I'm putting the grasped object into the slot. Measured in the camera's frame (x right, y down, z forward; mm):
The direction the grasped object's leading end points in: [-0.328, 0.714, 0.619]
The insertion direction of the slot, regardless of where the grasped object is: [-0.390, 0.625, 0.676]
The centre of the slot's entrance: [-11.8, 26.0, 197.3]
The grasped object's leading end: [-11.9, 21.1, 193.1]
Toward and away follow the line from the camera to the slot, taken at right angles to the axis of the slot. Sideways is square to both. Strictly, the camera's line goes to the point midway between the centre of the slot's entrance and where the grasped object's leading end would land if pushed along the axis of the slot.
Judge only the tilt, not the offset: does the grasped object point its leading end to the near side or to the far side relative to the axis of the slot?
Near side
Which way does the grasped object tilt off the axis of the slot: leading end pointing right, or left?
Right
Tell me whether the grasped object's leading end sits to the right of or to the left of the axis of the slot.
Left
